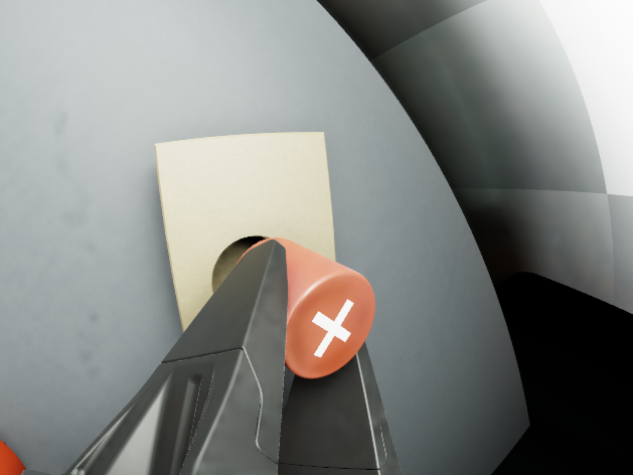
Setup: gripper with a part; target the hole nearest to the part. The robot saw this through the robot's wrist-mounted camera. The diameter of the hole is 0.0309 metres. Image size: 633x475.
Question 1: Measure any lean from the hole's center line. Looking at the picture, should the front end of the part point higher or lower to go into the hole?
lower

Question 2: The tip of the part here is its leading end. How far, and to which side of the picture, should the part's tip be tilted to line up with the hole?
12° to the right

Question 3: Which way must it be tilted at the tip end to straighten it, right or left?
right

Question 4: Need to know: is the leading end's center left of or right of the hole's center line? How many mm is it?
2 mm right

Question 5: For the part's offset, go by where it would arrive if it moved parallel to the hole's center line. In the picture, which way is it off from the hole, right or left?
right

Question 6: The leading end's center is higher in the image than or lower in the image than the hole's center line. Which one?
Higher

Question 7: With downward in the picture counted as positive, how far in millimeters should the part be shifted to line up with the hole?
+2 mm
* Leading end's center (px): (270, 282)
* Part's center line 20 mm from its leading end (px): (307, 307)
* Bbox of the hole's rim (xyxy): [211, 235, 298, 323]
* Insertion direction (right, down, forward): [-0.29, -0.23, 0.93]
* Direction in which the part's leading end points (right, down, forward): [-0.48, -0.36, 0.80]
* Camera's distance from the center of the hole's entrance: 11.2 cm
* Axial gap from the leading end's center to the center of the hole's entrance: 11 mm
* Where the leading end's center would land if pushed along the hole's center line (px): (261, 275)
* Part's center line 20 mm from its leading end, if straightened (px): (294, 298)
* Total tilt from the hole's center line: 15°
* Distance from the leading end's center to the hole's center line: 2 mm
